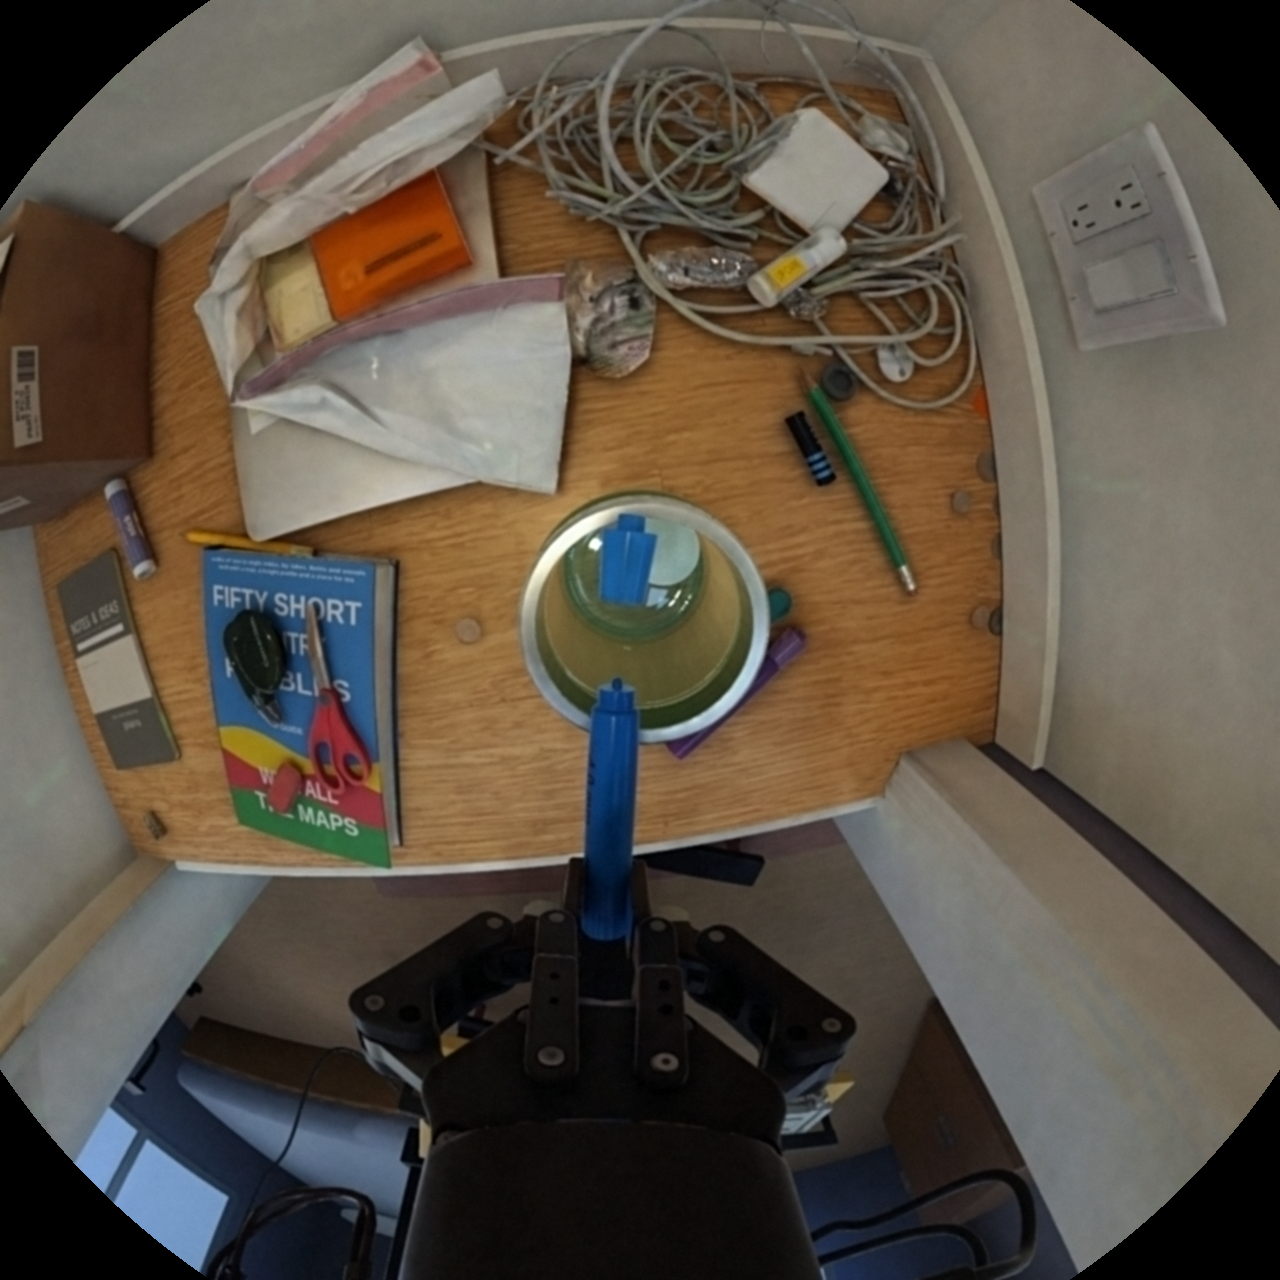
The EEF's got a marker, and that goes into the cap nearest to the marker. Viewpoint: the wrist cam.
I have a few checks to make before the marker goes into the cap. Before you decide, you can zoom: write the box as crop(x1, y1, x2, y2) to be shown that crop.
crop(490, 540, 760, 810)
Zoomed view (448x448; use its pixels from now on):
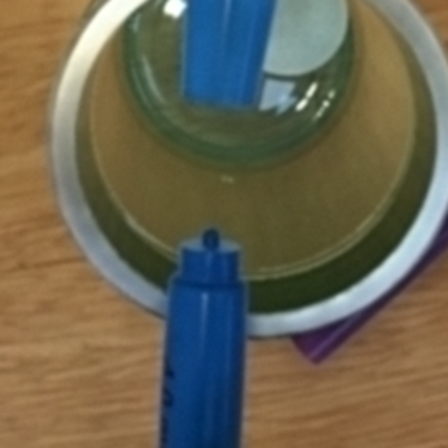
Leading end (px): (211, 227)
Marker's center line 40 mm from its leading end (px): (201, 411)
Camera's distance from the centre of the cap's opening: 16.9 cm
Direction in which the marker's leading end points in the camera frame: [0.06, -0.99, -0.12]
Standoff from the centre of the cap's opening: 26.0 mm
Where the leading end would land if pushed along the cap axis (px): (227, 99)
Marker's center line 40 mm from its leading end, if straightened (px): (190, 405)
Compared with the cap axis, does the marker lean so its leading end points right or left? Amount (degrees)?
Left, 3 deg
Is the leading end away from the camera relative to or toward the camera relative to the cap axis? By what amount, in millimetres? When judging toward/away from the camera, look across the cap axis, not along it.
Hard to tell from this view: somewhere between 1.0 mm toward and 11.0 mm away. A closer look or another angle would help.
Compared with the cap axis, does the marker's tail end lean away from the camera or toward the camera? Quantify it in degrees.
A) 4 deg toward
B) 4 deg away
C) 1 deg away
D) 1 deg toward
A
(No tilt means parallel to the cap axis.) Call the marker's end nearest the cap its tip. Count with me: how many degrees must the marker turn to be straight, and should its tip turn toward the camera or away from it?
4 degrees, toward the camera.
